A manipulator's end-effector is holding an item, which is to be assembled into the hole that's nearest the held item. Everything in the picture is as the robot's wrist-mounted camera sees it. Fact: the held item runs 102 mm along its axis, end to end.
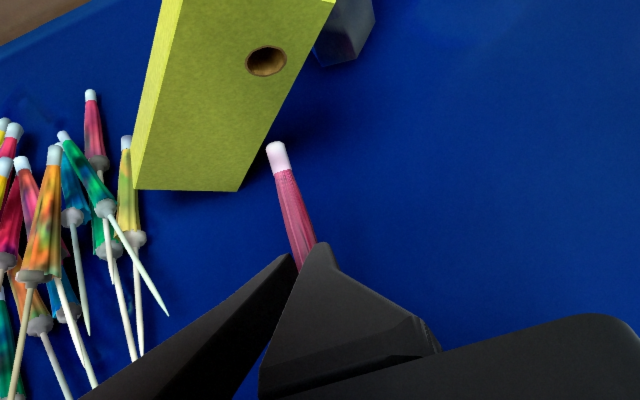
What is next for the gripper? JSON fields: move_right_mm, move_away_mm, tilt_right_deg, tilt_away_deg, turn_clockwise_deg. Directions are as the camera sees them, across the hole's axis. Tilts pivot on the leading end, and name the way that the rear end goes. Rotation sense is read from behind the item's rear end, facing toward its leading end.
{"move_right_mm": 3.1, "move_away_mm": -4.4, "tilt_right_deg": -3, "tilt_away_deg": -20, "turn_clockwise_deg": 0}

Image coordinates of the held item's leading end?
(273, 142)

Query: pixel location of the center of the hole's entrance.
(266, 61)

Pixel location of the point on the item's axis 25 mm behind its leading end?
(301, 233)

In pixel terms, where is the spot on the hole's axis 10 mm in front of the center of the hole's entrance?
(272, 88)

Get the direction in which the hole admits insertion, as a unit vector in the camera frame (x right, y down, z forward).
[-0.23, -0.85, 0.47]

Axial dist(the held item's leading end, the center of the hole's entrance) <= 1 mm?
No

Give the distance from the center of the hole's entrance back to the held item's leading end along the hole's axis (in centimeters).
2.4 cm

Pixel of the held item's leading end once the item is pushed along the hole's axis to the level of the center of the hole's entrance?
(257, 74)
